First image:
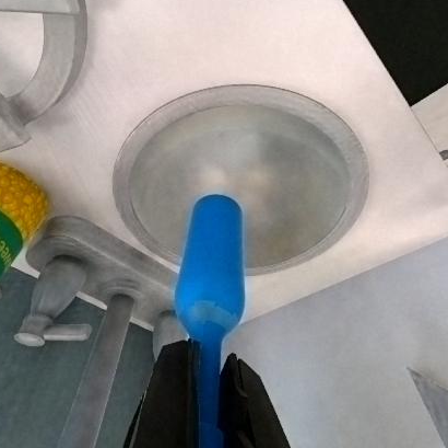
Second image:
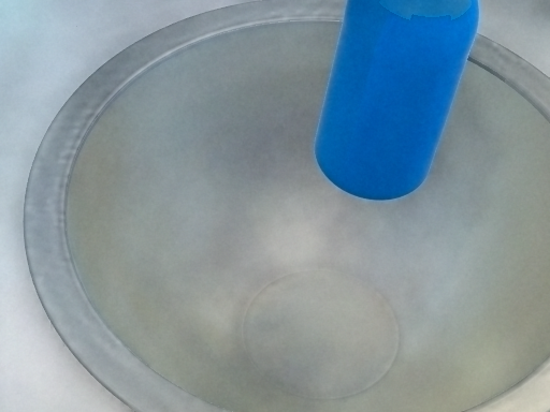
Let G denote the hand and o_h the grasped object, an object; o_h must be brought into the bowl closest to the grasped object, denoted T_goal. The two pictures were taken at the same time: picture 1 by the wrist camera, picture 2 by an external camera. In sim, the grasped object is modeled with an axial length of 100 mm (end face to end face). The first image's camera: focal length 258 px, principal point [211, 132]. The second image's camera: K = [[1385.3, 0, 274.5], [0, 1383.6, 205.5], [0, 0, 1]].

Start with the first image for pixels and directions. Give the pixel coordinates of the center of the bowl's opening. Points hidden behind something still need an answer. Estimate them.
[237, 205]
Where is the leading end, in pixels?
[217, 212]
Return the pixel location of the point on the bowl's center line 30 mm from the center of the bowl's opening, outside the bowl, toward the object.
[241, 245]
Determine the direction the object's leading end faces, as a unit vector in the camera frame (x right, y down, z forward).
[0.08, -0.44, 0.89]
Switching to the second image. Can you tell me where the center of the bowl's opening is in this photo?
[332, 199]
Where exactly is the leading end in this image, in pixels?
[370, 159]
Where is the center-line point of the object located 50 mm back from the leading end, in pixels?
[409, 23]
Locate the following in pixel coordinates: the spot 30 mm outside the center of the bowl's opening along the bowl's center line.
[342, 122]
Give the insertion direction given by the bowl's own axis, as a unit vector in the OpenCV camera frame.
[-0.04, 0.64, 0.77]
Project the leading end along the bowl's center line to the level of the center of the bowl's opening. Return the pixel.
[368, 175]
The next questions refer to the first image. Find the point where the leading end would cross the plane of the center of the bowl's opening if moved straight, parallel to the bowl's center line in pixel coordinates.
[217, 204]
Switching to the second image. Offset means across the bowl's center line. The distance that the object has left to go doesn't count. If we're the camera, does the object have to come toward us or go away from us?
toward us
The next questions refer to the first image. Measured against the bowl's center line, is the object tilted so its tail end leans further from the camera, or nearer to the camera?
nearer
